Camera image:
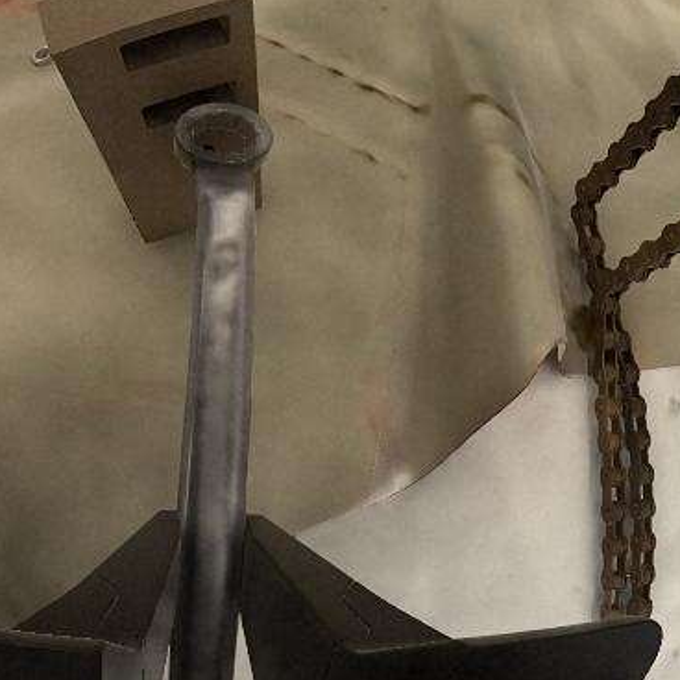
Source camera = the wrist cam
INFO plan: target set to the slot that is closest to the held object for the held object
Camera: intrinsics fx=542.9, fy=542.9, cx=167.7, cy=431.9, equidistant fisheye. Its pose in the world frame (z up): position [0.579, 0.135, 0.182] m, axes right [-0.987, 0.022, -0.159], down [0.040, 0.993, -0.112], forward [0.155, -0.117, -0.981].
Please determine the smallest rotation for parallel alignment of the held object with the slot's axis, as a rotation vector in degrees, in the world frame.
[2, 1, 20]
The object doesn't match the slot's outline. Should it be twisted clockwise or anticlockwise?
anticlockwise
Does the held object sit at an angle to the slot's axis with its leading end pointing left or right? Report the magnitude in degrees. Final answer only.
Right, 20 degrees
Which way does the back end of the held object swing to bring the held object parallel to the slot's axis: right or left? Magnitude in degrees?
Right, 20 degrees
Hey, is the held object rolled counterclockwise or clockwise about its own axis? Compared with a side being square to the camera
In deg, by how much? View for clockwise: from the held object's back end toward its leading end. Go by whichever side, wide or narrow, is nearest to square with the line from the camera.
Clockwise, 3 degrees
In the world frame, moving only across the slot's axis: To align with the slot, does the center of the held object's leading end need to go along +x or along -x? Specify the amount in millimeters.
+x, 6.6 mm
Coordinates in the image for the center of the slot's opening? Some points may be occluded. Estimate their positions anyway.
[191, 104]
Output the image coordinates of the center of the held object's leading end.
[222, 110]
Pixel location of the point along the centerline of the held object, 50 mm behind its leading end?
[217, 289]
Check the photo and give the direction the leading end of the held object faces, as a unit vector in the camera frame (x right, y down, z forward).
[0.06, -1.00, 0.07]
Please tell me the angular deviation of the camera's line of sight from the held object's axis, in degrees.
52 degrees
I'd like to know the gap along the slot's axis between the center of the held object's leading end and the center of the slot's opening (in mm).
5.0 mm
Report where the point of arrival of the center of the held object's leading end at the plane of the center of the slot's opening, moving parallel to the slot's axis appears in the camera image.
[216, 97]
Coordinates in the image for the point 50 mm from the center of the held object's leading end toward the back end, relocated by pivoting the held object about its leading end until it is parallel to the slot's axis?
[294, 276]
